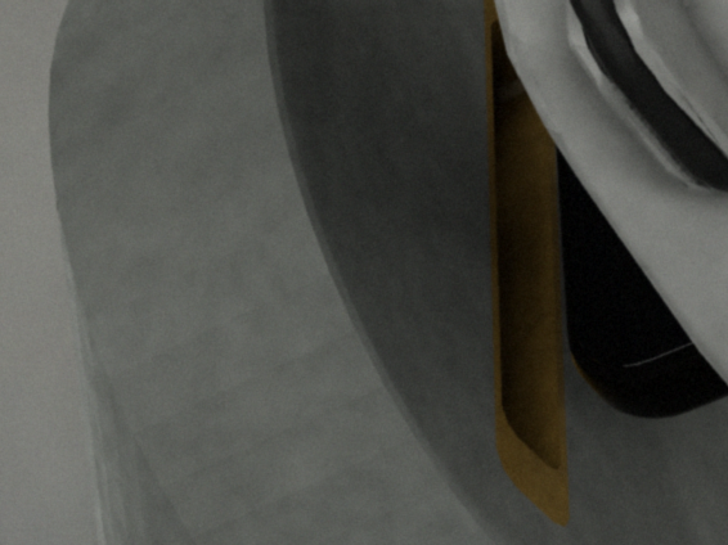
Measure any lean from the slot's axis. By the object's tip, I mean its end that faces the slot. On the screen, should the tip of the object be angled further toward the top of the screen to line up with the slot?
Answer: No
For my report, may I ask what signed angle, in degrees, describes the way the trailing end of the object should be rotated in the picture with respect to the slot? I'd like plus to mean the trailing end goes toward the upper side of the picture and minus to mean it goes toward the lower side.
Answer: +2°
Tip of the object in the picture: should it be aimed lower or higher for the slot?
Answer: lower
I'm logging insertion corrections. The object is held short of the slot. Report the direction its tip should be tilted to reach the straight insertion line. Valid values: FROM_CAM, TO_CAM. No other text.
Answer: FROM_CAM
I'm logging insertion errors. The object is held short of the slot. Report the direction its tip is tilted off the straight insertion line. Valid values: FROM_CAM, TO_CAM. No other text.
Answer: TO_CAM
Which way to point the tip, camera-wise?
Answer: Away from the camera.
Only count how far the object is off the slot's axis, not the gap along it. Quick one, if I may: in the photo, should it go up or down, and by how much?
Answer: Up, 1.4 mm
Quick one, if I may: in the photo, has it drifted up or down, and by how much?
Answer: Down, 1.4 mm
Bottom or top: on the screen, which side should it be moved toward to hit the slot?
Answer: top
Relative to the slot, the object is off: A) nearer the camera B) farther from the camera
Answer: B
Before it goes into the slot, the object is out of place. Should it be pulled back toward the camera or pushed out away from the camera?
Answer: Pulled back
